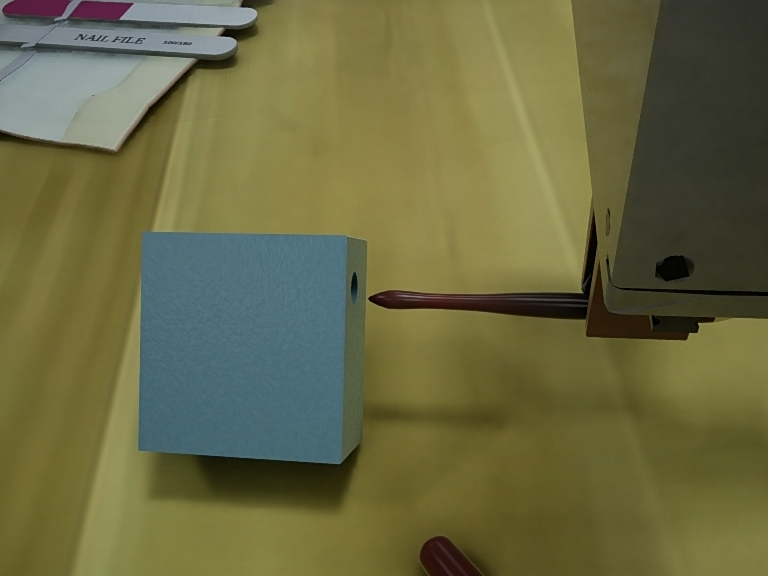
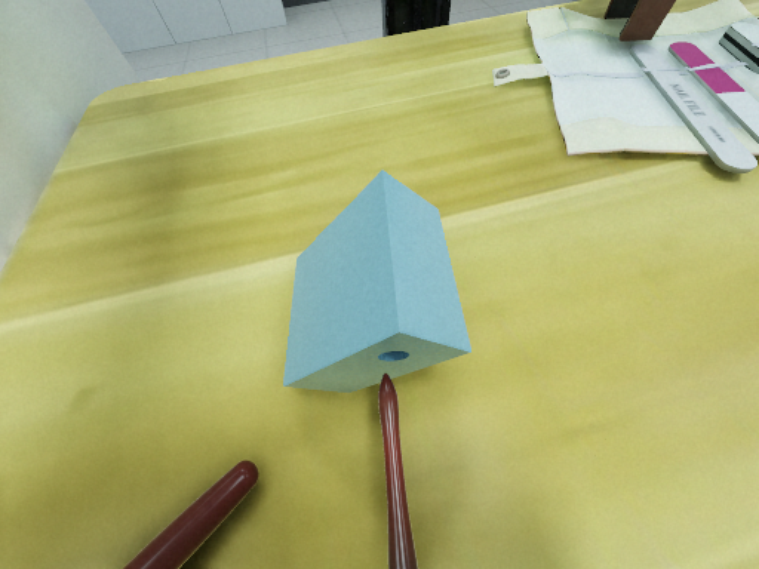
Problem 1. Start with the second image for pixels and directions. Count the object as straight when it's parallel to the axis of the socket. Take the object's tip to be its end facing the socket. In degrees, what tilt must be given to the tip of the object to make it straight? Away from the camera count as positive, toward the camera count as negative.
+2°
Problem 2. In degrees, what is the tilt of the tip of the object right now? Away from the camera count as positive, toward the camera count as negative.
-2°
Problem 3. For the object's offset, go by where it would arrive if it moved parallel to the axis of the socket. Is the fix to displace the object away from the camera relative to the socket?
No
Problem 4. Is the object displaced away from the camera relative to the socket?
Yes
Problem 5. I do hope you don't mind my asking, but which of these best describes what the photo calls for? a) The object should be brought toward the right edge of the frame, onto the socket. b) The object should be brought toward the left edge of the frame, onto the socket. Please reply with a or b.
a
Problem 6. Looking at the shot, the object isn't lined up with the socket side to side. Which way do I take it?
Right
